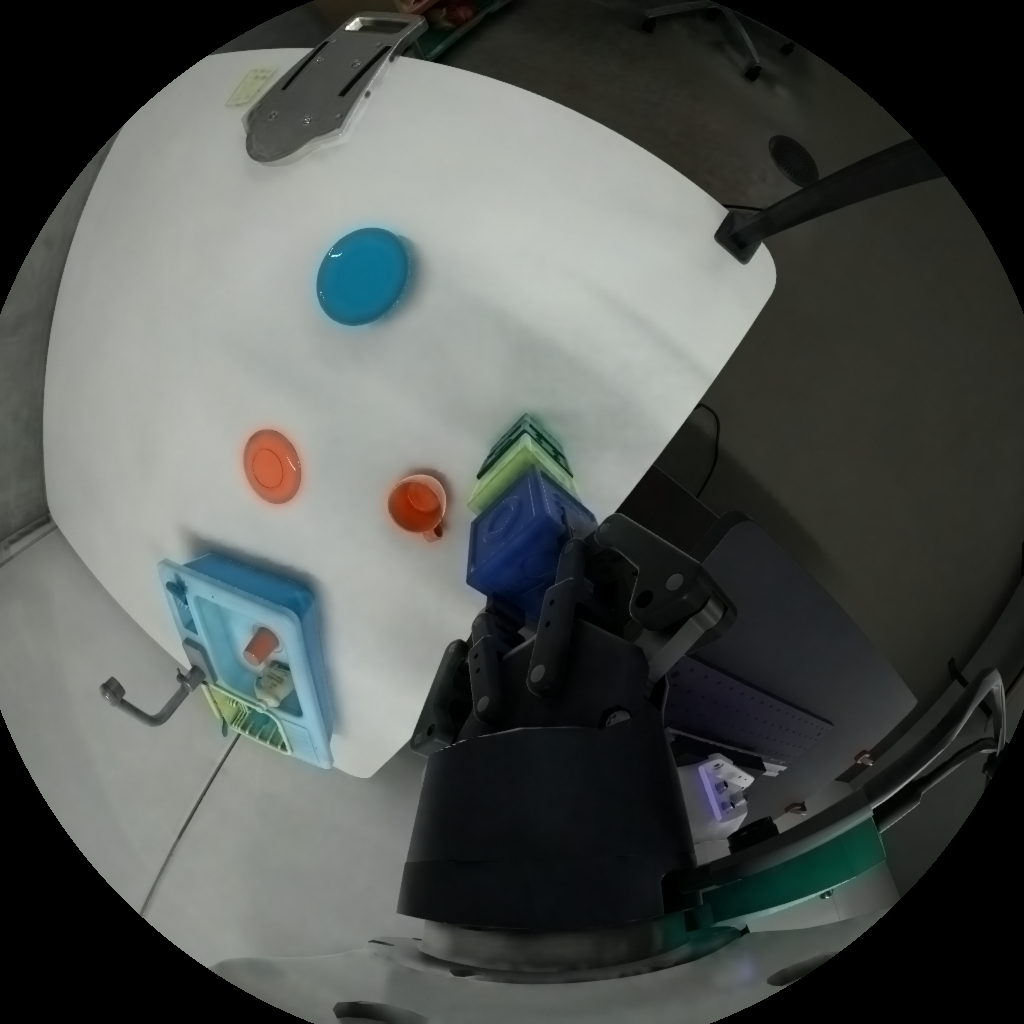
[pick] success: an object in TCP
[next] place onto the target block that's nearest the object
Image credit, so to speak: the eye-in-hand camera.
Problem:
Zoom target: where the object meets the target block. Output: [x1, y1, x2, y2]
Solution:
[430, 370, 640, 580]
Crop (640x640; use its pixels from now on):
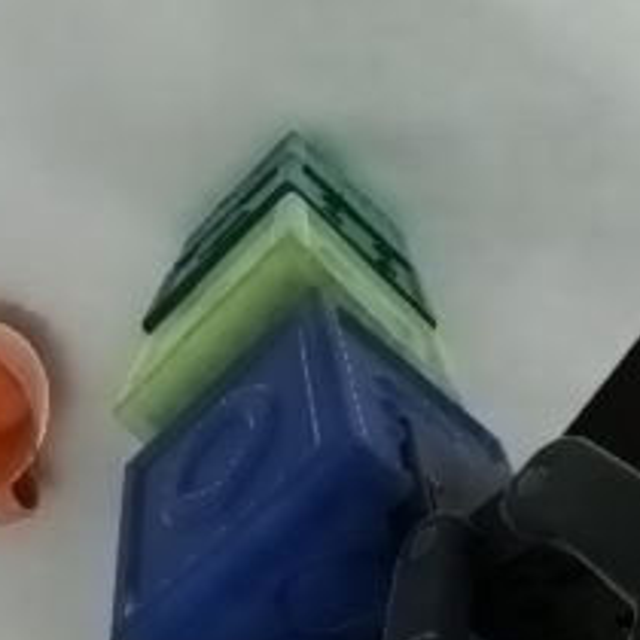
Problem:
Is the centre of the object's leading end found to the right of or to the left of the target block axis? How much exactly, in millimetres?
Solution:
5.6 mm right
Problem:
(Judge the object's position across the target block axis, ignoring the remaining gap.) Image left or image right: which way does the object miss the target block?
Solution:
Image right
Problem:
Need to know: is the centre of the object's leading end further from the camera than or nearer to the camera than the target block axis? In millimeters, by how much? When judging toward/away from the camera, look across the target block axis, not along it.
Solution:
1.4 mm further
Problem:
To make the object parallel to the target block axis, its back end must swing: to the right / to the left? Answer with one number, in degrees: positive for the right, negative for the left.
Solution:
-6
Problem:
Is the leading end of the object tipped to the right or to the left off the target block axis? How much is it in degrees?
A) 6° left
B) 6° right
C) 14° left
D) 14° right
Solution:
A
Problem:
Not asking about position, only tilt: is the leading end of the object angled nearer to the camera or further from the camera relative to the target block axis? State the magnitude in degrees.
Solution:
10° nearer
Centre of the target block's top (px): [288, 414]
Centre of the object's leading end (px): [314, 452]
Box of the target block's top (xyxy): [108, 235, 469, 573]
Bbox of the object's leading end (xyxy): [121, 276, 503, 600]
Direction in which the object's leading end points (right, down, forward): [-0.04, -0.53, 0.84]
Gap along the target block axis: 16.9 mm
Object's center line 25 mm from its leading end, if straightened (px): [314, 508]
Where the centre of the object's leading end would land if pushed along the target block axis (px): [314, 421]
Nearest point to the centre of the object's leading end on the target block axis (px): [286, 445]
